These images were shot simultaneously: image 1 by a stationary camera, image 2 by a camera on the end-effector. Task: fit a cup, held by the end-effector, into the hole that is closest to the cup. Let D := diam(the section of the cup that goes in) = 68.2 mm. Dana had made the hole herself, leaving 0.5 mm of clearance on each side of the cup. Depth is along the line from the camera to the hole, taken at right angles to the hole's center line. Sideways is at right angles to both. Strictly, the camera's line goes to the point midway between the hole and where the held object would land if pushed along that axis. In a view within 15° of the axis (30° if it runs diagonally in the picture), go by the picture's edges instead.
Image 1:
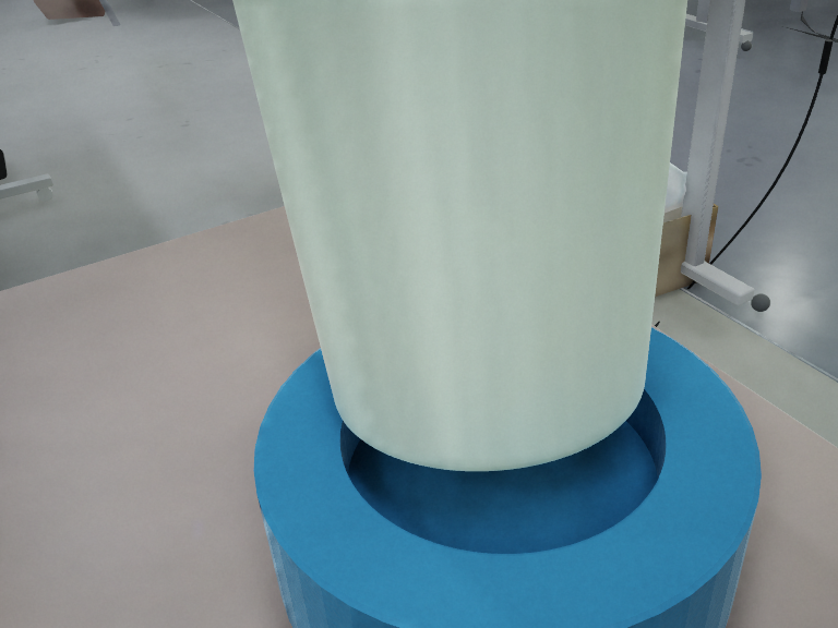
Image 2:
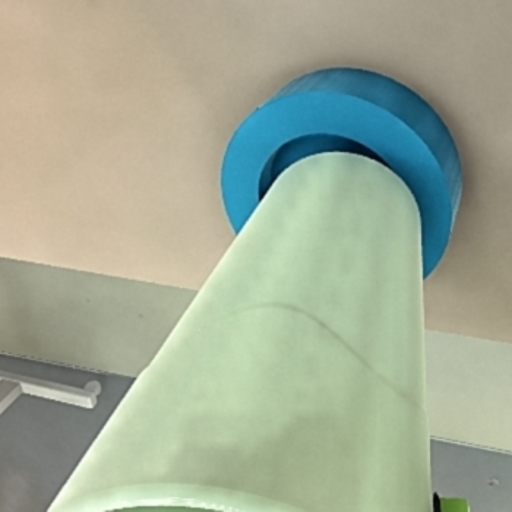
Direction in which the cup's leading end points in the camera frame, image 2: [0.09, -0.46, 0.89]
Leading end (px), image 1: (488, 382)
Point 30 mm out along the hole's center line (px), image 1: (499, 310)

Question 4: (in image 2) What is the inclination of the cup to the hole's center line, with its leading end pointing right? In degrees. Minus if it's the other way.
-8

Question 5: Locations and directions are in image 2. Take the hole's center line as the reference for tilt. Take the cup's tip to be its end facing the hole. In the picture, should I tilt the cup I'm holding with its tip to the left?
No
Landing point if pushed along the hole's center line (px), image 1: (488, 404)

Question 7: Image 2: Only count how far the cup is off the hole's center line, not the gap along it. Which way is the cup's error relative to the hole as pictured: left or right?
Right

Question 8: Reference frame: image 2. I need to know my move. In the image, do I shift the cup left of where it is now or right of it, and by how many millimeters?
Left of it, 7.0 mm
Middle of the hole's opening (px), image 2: (331, 206)
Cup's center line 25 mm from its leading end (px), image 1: (479, 278)
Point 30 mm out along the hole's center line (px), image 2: (308, 242)
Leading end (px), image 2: (342, 219)
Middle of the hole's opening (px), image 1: (499, 425)
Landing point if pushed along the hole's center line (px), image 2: (347, 212)

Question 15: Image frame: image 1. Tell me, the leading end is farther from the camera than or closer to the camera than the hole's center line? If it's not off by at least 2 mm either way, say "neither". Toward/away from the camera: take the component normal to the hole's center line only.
Farther

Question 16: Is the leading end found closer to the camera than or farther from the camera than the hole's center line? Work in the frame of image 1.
Farther
